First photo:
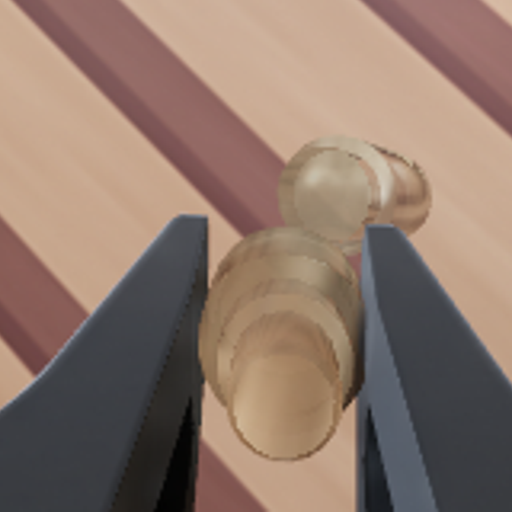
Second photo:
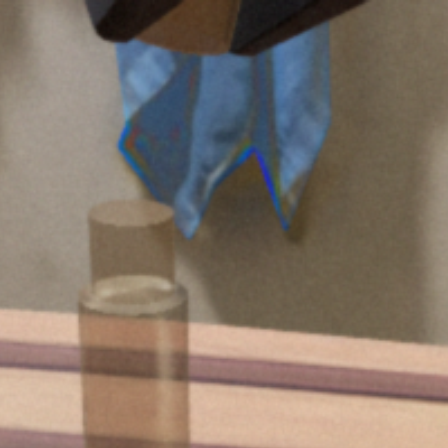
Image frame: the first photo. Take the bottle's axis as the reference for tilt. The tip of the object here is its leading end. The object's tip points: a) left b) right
a
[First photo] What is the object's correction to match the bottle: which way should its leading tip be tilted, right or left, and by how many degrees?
Right, 11 degrees
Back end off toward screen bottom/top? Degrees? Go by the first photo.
Toward screen bottom, 8°
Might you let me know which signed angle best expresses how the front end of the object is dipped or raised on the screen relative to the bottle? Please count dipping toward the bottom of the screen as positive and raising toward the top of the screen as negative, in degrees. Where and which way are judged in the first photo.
-8°
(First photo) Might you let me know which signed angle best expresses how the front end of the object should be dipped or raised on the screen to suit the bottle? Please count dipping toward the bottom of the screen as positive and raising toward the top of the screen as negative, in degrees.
+8°
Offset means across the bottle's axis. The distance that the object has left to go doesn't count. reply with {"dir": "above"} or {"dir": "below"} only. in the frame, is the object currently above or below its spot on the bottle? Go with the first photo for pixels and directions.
{"dir": "below"}
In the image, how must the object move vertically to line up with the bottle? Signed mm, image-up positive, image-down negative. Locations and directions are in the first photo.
+9.7 mm
